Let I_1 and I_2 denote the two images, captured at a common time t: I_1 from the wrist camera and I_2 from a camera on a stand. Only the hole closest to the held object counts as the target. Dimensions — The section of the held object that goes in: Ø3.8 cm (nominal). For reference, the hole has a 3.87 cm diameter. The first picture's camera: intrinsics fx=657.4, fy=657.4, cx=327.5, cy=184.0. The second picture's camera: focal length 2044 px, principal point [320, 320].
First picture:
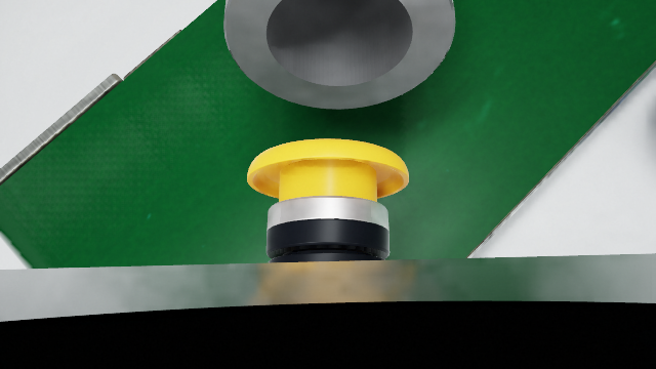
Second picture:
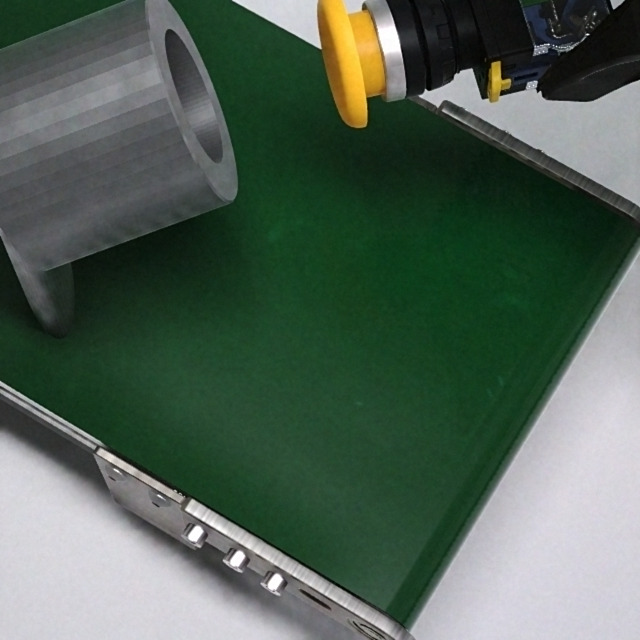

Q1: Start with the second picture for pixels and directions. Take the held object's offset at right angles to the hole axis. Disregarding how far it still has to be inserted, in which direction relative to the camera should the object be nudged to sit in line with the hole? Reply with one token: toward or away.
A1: toward

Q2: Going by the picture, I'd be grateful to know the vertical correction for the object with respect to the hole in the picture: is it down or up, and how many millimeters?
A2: Up, 4.3 mm

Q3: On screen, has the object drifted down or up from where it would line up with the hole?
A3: Down

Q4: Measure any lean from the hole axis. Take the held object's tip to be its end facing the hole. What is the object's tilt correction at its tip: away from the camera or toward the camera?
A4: The tip needs 13.8° away from the camera.

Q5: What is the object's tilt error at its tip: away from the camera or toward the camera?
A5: The tip is off by 13.8° toward the camera.

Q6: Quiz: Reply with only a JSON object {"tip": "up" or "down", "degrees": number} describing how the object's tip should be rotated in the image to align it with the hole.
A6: {"tip": "down", "degrees": 7.4}
